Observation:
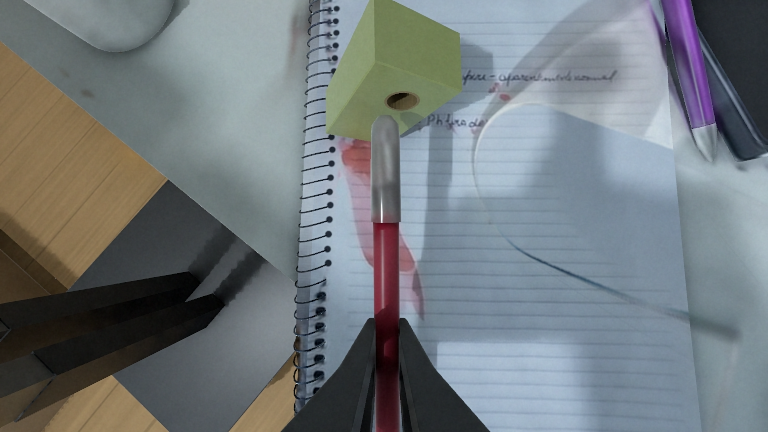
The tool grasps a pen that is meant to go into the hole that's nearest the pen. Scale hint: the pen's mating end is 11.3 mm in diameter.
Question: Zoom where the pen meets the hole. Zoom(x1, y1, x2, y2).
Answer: zoom(280, 30, 480, 230)
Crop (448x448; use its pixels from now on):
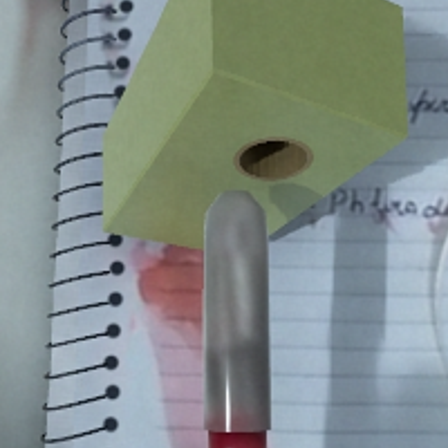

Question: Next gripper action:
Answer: Swing the pen's tail end 8 degrees toward the camera, pivoting on its leading end. Move the pen 6.7 mm right and 3.9 mm away from the camera. Then guide it straight in.
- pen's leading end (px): (235,192)
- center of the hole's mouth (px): (273,160)
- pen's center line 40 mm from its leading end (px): (237,425)
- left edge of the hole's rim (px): (239,161)
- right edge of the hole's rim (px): (307,159)
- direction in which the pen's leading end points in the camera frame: [-0.01, -1.00, -0.06]
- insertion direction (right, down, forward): [-0.01, -1.00, 0.08]
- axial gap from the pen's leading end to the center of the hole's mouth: 7.6 mm
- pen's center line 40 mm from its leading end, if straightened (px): (239,425)
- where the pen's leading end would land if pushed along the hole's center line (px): (235,149)
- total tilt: 8 degrees
